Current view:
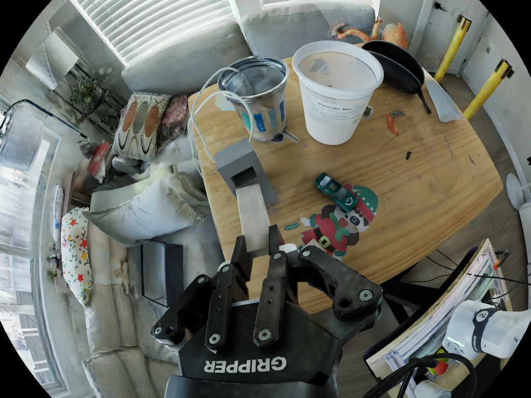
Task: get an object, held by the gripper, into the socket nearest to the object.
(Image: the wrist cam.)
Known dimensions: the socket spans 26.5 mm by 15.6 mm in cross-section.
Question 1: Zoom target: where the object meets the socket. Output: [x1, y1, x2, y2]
[200, 140, 320, 260]
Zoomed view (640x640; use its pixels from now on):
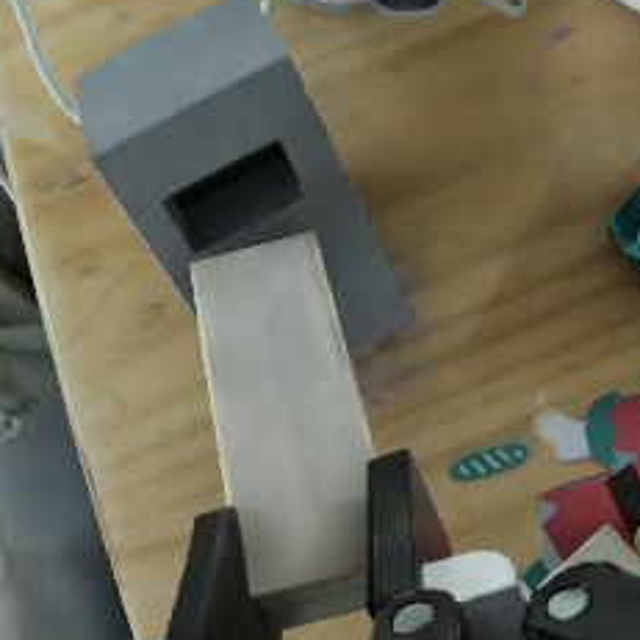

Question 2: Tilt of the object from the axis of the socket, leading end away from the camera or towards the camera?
towards

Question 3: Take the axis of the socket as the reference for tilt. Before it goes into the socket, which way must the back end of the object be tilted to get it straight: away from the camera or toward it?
The back end must be tilted 7° toward the camera.

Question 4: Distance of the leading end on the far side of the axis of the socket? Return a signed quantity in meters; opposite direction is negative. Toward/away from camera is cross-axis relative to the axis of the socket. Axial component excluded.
+0.0125

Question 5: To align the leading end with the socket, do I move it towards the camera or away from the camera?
towards

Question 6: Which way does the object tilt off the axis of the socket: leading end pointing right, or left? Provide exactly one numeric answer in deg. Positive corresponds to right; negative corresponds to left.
+7

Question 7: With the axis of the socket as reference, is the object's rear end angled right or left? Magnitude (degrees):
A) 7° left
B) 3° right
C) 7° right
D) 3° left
A

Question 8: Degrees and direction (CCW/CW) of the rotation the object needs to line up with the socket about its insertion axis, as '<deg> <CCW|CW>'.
11 CCW

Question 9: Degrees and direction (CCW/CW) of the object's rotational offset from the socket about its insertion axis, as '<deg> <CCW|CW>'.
11 CW

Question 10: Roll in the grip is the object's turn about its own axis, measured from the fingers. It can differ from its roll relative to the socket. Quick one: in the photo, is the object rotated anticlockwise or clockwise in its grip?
It's rotated clockwise in its grip.

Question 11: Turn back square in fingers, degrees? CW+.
-11°

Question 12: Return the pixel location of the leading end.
[259, 270]

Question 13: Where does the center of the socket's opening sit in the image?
[235, 197]

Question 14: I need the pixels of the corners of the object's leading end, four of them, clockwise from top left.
[189, 261], [313, 229], [326, 279], [207, 309]

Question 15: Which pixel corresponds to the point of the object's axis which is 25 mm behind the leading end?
[278, 362]

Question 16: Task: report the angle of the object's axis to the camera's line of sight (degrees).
45

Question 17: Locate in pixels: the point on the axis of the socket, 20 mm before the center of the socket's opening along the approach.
[257, 251]

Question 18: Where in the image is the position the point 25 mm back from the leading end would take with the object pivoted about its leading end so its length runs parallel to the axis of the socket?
[290, 346]

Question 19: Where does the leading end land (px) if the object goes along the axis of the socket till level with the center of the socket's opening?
[248, 245]

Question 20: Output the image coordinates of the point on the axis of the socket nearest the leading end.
[245, 221]

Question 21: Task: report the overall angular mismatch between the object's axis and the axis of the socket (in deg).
10
